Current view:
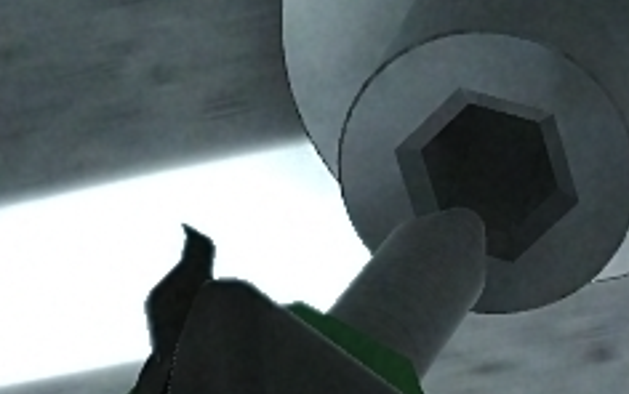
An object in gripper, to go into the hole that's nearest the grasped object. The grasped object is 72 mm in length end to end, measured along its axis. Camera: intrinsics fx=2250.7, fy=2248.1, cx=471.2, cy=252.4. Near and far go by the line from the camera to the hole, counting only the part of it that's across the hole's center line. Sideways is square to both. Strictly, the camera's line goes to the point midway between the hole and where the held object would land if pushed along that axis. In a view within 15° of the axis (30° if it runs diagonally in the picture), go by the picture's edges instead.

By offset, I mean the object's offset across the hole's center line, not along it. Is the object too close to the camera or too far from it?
Too close
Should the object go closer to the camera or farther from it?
Farther
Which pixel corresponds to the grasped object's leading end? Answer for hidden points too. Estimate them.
(463, 227)
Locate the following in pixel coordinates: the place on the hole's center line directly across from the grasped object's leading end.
(461, 240)
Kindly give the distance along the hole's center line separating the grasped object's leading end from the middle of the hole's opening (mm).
12.4 mm
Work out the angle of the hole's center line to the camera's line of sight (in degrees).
22°
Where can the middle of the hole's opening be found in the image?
(487, 176)
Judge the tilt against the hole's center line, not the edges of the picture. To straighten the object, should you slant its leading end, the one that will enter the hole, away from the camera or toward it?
away
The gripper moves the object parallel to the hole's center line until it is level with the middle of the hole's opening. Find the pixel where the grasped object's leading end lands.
(489, 164)
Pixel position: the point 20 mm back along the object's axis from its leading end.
(370, 350)
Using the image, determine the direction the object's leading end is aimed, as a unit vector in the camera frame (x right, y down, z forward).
[0.27, -0.37, 0.89]
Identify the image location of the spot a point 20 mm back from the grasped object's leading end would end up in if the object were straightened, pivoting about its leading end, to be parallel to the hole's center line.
(413, 351)
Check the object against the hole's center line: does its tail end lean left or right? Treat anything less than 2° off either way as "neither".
Left
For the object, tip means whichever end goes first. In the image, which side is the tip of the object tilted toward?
Right
